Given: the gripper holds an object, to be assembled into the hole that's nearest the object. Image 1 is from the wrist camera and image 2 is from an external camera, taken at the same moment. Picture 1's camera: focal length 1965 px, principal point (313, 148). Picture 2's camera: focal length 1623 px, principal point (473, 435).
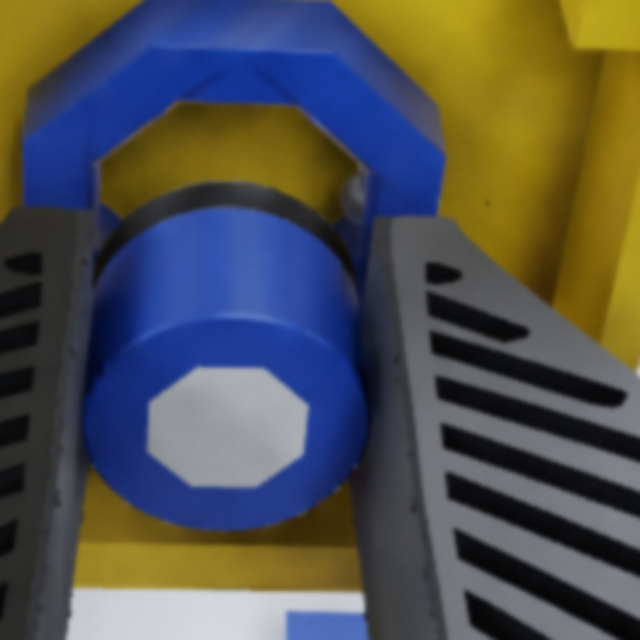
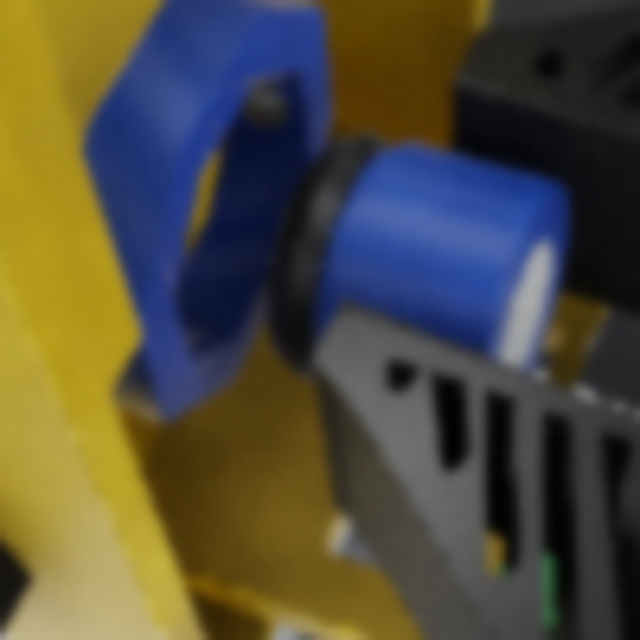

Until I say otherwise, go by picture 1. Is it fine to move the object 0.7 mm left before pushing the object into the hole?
Not yet. That move goes the wrong way. Swing the object's back end 4° away from the camera, pivoting on its leading end. Shift the object 0.7 mm right. Then guide it straight in.
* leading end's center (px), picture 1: (223, 273)
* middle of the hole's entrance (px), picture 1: (229, 218)
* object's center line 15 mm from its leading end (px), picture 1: (226, 389)
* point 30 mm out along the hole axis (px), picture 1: (236, 476)
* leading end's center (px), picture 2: (314, 248)
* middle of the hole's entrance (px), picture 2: (245, 216)
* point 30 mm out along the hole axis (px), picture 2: (571, 326)
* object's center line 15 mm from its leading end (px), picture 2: (476, 297)
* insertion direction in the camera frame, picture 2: [-0.93, -0.33, 0.15]
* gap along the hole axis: 6.8 mm
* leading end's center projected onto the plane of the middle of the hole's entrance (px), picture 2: (242, 224)
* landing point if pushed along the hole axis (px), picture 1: (222, 221)
